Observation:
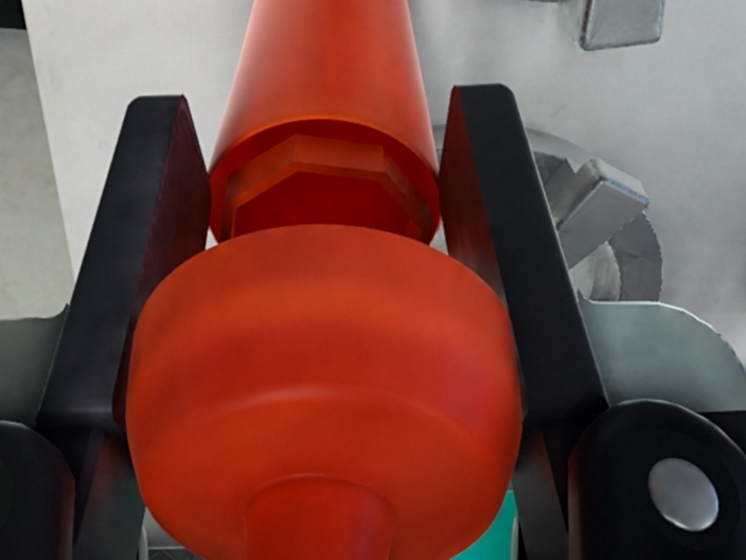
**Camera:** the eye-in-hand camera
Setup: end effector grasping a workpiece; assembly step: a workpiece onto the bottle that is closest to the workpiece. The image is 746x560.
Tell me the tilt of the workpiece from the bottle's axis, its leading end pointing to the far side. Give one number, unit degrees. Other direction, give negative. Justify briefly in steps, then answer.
Leading end at (325, 367)
10 mm back along its center line: (324, 469)
If it were straight, that would be at (326, 471)
The difference has a component of 1.5 px to the near side
At about 6.94 px/mm, that's 1.5 / 6.94 = 0.2 mm
Its back end leans asin(0.2 / 10) = 1° that way, so its leading end points to the far side
=> 1
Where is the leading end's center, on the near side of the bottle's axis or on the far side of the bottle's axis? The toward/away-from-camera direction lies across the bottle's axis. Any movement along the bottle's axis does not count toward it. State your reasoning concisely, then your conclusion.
Leading end at (325, 367), bottle at (323, 250)
Gap along the axis ≈ 24.9 mm
Pushed straight on, it lands at (323, 202)
Its miss has a component of 47.5 px to the near side
Scale that way ≈ 5.92 px/mm
Offset = 47.5 / 5.92 = 8.0 mm
=> Near side
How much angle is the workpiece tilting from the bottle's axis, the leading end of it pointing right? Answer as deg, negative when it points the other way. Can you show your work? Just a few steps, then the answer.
Leading end at (325, 367)
10 mm back along its center line: (324, 469)
If it were straight, that would be at (326, 471)
The difference has a component of 2.9 px left
At about 12.45 px/mm, that's 2.9 / 12.45 = 0.2 mm
Its back end leans asin(0.2 / 10) = 1° that way, so its leading end points right
=> 1
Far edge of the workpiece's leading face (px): (326, 475)
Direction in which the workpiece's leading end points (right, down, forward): [0.01, -0.53, 0.85]
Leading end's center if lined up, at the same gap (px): (325, 418)
